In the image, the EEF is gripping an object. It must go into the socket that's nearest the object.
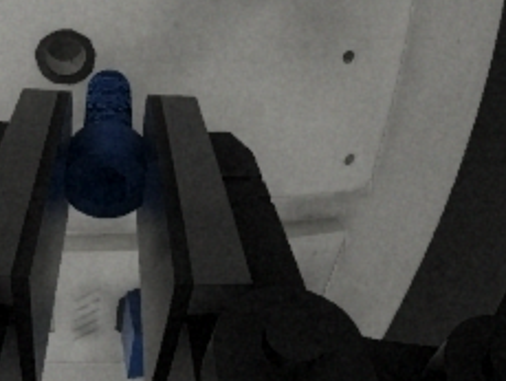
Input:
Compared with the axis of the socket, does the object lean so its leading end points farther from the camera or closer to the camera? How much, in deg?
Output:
closer, 6 degrees
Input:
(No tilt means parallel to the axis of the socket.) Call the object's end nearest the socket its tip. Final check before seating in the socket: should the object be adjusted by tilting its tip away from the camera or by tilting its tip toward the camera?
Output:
It should be adjusted by tilting its tip 6° away from the camera.
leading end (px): (109, 88)
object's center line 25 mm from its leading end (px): (106, 175)
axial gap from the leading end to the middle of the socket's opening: 16.9 mm
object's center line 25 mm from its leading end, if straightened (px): (127, 158)
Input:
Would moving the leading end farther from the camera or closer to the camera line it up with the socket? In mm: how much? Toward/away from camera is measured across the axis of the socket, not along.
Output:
closer, 1.5 mm
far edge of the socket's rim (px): (69, 76)
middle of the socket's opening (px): (65, 57)
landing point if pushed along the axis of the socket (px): (101, 58)
